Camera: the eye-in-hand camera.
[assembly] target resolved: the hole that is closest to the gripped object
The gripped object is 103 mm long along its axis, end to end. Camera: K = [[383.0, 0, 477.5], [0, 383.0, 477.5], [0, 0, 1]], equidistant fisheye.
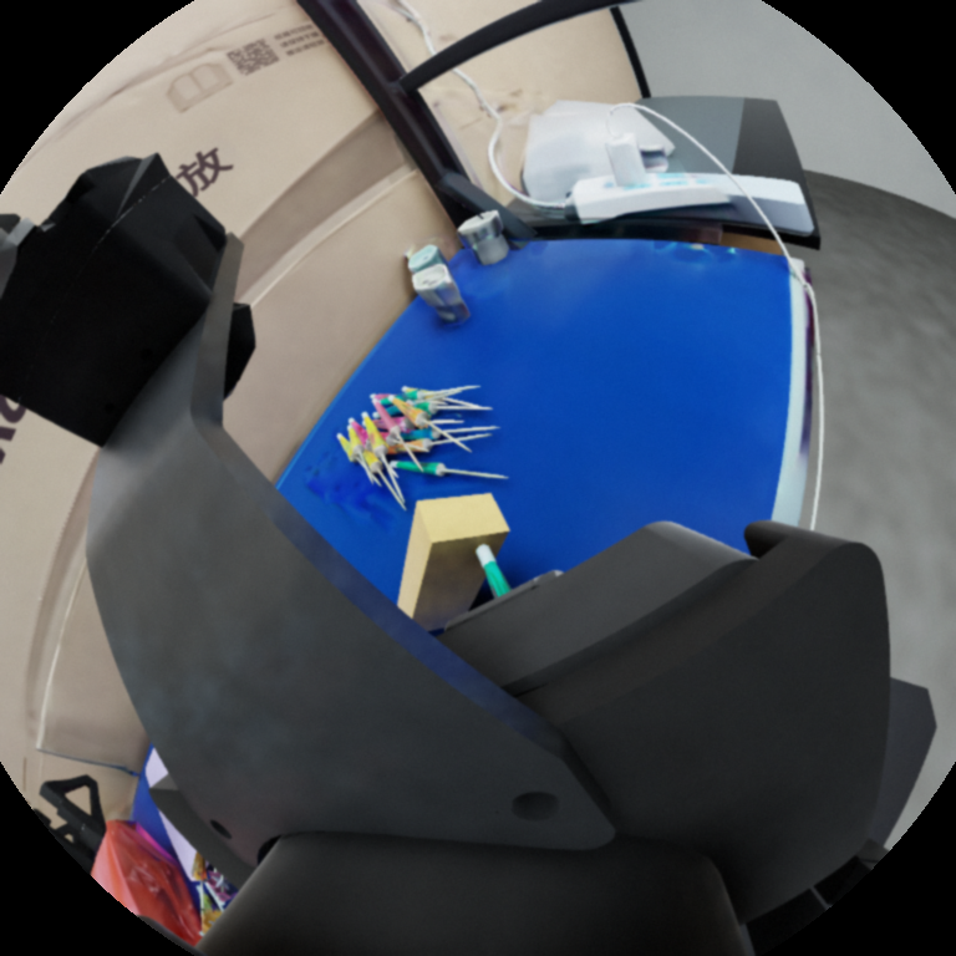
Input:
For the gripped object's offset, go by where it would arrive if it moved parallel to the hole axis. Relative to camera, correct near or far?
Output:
Far

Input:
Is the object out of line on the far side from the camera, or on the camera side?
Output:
On the camera side, 4.9 mm.
